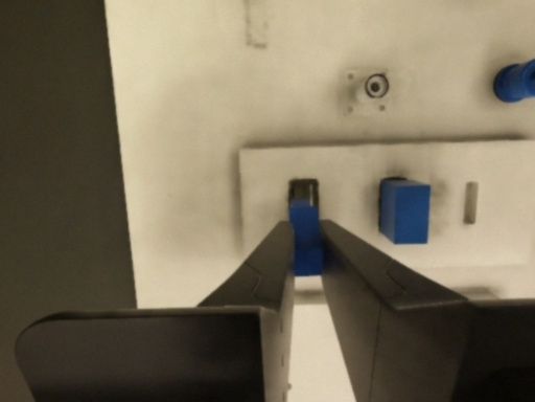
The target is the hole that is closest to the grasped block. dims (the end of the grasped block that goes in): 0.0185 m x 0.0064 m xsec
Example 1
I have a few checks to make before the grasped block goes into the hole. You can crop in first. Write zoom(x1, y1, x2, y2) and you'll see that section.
zoom(240, 160, 380, 300)
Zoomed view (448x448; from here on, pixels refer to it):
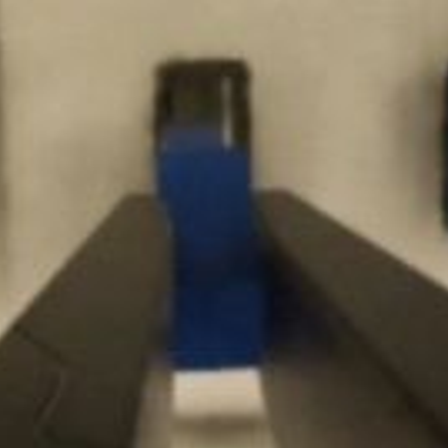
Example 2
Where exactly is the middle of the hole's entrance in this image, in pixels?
(202, 155)
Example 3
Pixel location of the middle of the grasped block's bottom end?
(193, 195)
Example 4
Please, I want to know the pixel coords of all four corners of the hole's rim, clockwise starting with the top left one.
(171, 79), (232, 77), (233, 230), (174, 231)
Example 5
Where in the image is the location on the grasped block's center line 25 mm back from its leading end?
(214, 318)
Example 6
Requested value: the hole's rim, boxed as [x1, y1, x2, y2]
[171, 77, 233, 231]
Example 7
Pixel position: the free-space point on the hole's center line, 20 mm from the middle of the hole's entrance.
(218, 193)
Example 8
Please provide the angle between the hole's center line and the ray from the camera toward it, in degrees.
12.5°
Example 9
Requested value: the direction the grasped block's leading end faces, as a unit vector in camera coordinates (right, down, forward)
[0.01, -0.41, 0.91]
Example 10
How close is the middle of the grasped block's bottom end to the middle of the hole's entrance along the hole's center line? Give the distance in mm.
Can't tell exactly when looking along the axis: roughly 0 to 14 mm. A side view would help.
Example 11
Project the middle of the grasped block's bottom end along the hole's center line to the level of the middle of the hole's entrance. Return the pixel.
(186, 173)
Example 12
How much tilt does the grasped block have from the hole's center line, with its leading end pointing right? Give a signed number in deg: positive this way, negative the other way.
-0.8
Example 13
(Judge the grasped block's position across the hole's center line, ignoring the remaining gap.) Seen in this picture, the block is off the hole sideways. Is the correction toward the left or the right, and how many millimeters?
Toward the right, 2.0 mm
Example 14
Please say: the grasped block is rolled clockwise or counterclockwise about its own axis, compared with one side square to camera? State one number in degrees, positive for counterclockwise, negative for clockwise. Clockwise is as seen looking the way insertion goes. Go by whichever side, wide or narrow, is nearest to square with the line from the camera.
-7.3
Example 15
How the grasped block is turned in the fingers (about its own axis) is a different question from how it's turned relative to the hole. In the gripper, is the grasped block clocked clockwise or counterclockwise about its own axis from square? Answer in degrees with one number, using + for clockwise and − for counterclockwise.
-1.4
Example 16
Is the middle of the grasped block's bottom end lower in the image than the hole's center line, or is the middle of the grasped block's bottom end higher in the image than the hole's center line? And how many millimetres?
lower, 2.3 mm
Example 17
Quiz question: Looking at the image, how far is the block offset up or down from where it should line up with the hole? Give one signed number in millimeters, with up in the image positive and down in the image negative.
-2.3 mm
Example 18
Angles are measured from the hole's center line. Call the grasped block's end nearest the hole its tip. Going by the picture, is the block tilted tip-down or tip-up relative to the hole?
tip-up
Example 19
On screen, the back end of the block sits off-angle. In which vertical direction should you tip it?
Up
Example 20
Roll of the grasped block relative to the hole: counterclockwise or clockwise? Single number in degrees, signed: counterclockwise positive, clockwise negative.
+1.6
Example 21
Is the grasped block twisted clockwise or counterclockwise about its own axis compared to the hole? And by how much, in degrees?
counterclockwise, 1.6°
